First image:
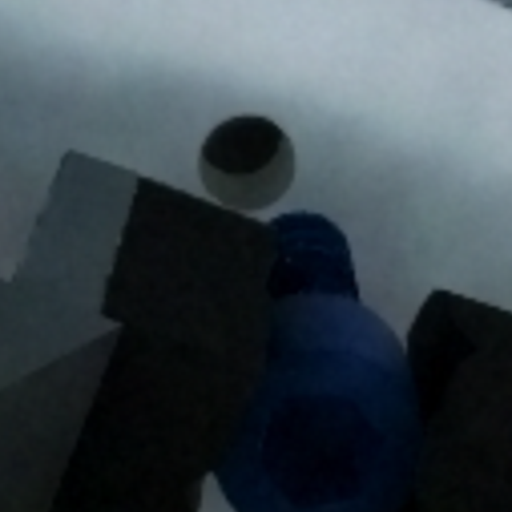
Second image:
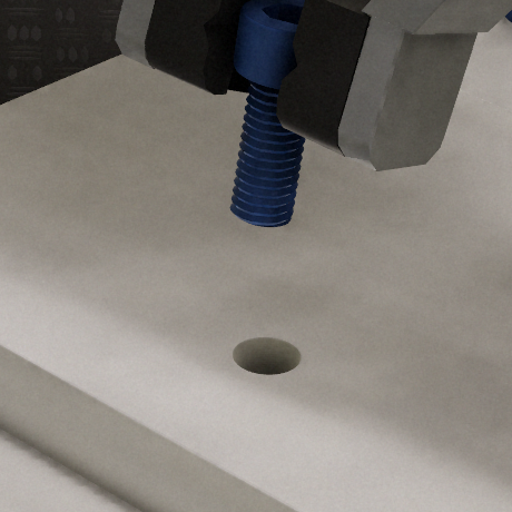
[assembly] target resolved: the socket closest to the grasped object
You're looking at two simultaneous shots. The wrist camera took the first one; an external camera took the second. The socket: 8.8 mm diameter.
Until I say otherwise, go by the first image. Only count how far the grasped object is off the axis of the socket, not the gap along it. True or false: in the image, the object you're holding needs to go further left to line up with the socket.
True
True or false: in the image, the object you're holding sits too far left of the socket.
False
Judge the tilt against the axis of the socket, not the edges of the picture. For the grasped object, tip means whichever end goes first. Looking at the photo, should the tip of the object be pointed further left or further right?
It should be pointed further left.
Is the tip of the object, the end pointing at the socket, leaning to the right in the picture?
Yes
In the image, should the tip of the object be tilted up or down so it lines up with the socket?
down
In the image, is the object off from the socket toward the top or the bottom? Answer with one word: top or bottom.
bottom
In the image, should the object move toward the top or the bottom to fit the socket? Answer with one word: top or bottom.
top
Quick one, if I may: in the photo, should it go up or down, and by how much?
Up, 3.1 mm
